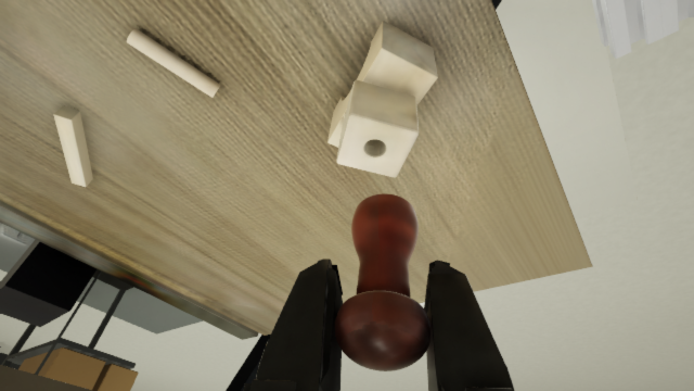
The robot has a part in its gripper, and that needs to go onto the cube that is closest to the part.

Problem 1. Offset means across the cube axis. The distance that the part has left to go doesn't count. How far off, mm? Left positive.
-5.1 mm

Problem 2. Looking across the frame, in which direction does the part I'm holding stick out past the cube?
To the right.

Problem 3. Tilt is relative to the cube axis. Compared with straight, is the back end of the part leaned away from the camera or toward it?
Toward the camera

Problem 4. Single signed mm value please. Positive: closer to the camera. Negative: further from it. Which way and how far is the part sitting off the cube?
-5.3

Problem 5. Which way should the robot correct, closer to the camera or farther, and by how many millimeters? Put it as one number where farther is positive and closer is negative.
-5.3 mm
